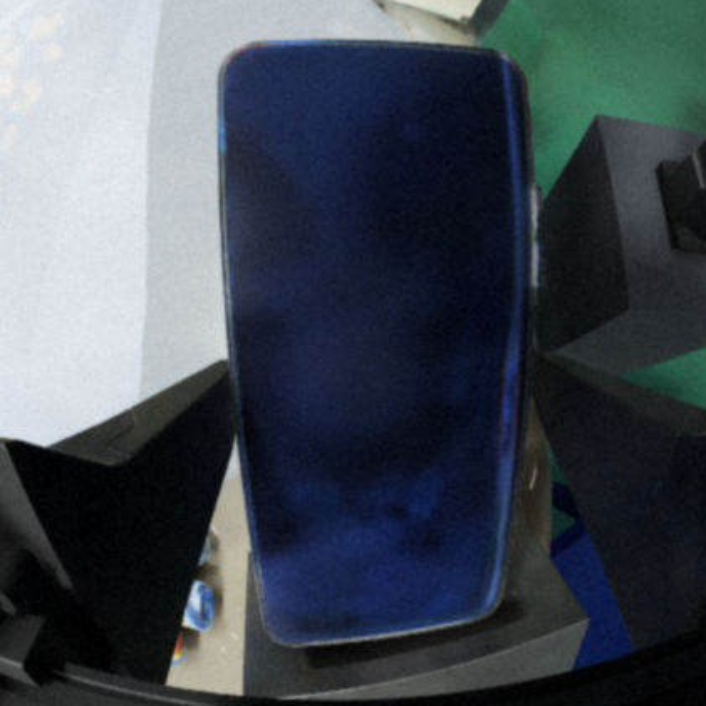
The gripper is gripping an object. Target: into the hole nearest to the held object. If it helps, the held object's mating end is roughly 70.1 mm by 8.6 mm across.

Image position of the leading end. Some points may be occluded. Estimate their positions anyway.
[385, 630]
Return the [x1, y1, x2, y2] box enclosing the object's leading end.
[281, 606, 485, 648]
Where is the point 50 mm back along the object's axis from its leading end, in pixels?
[388, 498]
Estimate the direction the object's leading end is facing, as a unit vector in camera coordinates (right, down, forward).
[0.04, 0.99, 0.13]
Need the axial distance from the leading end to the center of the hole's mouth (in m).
0.0078 m
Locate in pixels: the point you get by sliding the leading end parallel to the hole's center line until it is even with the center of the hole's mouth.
[387, 643]
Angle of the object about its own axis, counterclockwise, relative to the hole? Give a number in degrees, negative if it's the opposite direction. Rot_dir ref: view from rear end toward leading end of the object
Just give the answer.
0
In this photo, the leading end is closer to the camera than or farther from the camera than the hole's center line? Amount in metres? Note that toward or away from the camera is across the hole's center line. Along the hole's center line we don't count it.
closer, 0.0021 m
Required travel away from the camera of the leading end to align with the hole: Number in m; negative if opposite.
+0.0021
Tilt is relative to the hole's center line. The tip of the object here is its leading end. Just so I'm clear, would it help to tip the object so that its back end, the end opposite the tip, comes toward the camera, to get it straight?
Yes
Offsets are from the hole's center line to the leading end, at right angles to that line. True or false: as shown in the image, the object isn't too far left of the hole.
False
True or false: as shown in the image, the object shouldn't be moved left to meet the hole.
True
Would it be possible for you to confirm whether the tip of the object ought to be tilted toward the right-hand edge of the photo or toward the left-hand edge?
It ought to be tilted toward the right-hand edge.
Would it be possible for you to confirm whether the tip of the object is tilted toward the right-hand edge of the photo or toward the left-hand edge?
It is tilted toward the left-hand edge.
